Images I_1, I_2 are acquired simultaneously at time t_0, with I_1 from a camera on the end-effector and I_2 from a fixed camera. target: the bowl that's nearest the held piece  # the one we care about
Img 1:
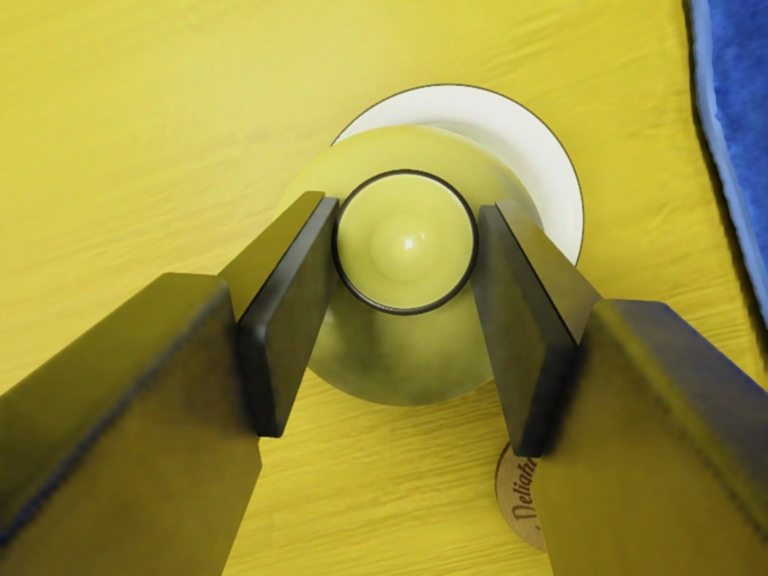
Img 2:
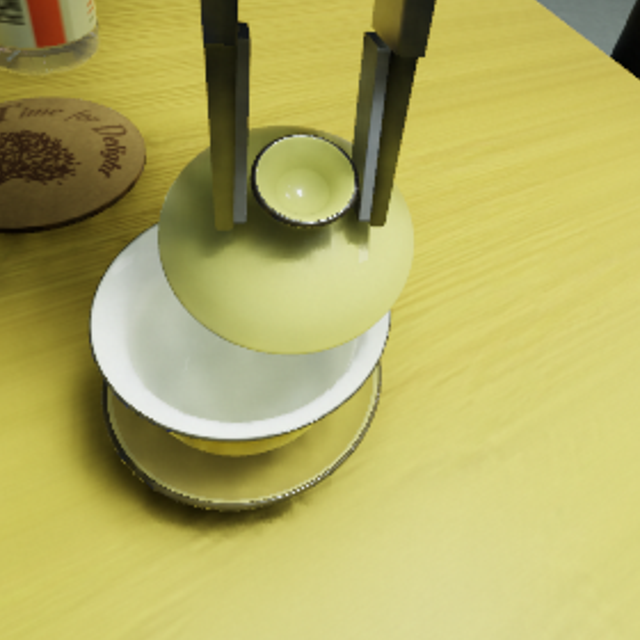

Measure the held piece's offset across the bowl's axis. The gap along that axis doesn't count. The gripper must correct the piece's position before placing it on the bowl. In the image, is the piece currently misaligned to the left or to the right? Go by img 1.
To the left

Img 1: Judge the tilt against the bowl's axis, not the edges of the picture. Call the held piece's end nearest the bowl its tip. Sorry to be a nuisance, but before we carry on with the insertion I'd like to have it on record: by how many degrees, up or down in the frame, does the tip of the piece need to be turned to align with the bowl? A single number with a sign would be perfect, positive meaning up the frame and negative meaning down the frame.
+16.8°

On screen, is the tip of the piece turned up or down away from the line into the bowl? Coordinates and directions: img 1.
down

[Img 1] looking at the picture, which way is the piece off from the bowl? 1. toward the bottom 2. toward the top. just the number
1

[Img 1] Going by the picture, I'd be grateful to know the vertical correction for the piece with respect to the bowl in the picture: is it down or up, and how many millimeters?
Up, 5 mm

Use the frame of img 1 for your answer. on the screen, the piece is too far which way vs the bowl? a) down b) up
a
